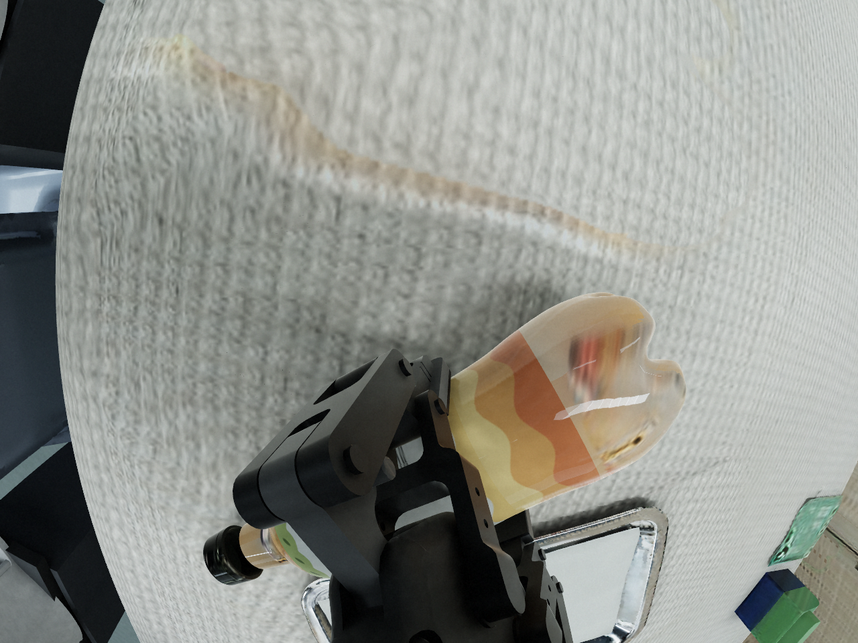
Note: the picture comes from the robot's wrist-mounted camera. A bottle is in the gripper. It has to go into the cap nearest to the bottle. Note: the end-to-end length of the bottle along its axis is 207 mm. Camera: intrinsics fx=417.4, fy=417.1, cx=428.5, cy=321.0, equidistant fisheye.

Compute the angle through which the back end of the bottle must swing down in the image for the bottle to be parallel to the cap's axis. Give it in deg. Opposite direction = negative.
-2

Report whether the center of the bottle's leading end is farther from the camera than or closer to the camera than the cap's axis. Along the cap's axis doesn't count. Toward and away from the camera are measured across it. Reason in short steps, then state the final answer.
Leading end at (258, 545), cap at (244, 551)
Gap along the axis ≈ 12.6 mm
Pushed straight in, it lands at (242, 552)
Its miss has a component of 2.2 px closer to the camera
Scale that way ≈ 1.15 px/mm
Offset = 2.2 / 1.15 = 1.9 mm
So: Closer

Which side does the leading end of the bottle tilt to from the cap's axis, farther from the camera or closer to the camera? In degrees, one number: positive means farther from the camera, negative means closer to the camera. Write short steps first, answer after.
If it were straight, the bottle would be seen about 52° from end-on
It's seen about 46° from end-on
Its back end leans 52 - 46 = 6° closer to the camera, so its leading end points farther from the camera
So: 6
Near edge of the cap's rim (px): (228, 558)
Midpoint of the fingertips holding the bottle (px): (465, 437)
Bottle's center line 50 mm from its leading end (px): (330, 517)
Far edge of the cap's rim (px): (258, 545)
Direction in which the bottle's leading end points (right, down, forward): [-0.85, 0.51, 0.15]
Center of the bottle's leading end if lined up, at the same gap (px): (260, 544)
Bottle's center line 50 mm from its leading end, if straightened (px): (333, 510)
